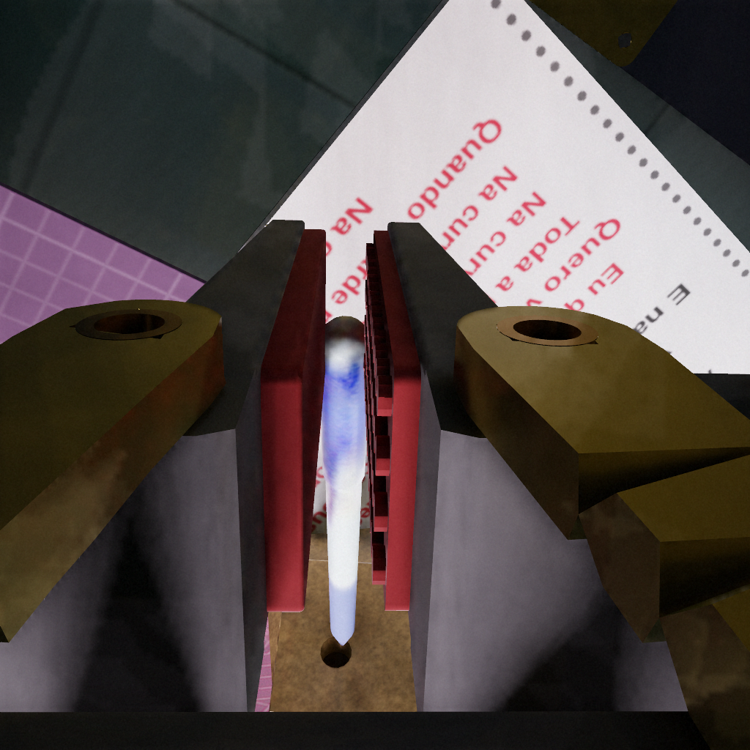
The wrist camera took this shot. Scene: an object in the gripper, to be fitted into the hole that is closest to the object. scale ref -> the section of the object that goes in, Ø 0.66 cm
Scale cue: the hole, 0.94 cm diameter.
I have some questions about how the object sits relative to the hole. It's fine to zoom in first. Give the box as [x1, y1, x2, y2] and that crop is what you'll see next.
[280, 610, 380, 710]
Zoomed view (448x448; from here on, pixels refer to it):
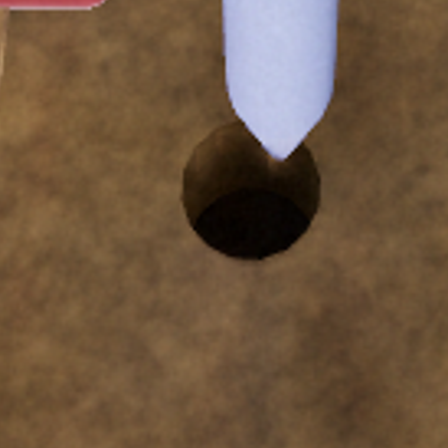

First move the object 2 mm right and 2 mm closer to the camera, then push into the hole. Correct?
Not yet. That move goes the wrong way. Swing the object's tail end 3° farther from the camera, pivoting on its leading end. Move the object 2 mm left and 2 mm closer to the camera. Then guide it straight in.

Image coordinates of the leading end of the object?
(280, 147)

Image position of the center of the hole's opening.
(251, 188)

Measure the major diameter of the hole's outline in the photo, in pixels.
143 px

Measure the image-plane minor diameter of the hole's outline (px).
137 px

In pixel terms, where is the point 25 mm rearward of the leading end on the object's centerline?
(281, 27)

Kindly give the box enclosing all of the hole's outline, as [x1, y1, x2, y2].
[181, 119, 320, 259]

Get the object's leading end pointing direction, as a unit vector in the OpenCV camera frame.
[-0.04, 0.58, 0.81]

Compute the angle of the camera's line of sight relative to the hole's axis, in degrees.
19°

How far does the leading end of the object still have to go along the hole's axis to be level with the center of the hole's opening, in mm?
3 mm

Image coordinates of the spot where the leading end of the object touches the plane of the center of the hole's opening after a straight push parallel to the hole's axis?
(279, 160)

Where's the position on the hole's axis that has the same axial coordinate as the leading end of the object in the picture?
(250, 175)

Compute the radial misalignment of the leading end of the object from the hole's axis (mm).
3 mm
